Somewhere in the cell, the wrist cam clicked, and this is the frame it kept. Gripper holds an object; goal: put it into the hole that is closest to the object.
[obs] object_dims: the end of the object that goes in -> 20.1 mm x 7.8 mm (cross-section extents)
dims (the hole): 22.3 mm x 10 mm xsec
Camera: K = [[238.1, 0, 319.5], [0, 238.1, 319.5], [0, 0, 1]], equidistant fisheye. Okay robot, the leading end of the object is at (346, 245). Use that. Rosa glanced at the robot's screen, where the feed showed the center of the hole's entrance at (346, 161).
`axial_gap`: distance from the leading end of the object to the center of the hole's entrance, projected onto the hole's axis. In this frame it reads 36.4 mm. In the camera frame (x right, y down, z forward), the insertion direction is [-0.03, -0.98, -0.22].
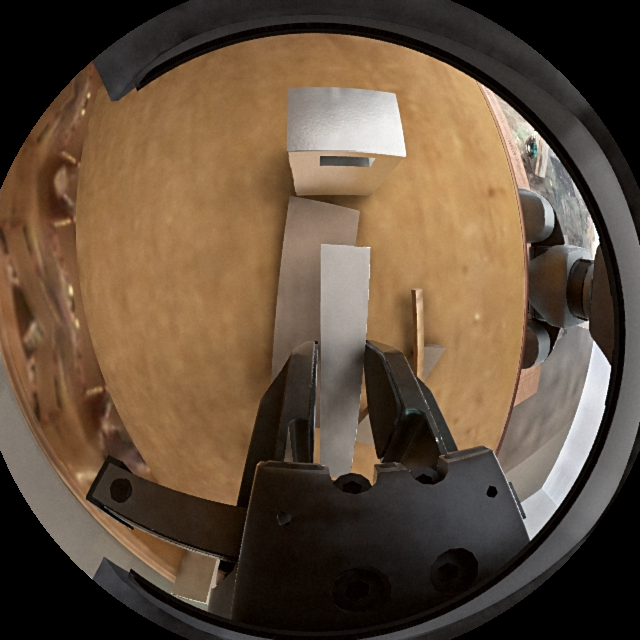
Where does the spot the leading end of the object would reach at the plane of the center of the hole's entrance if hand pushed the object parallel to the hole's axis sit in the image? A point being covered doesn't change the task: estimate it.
(342, 165)
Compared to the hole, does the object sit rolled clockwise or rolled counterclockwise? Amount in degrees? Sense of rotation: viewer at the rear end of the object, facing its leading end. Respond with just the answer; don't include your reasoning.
11° counterclockwise
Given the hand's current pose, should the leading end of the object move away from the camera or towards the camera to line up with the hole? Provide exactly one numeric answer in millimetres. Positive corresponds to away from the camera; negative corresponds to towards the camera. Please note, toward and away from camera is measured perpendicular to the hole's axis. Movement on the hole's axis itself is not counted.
-4.2
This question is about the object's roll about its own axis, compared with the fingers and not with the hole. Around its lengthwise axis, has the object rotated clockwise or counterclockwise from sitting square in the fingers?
counterclockwise
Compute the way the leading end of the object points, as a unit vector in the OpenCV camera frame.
[0.02, -0.97, -0.23]
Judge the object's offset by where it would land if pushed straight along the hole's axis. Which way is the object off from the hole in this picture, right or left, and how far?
Left, 1.8 mm
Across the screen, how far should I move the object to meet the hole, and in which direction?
1.8 mm to the right
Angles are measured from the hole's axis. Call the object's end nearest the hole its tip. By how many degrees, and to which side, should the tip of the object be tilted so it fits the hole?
3° to the left
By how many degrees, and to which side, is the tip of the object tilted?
3° to the right
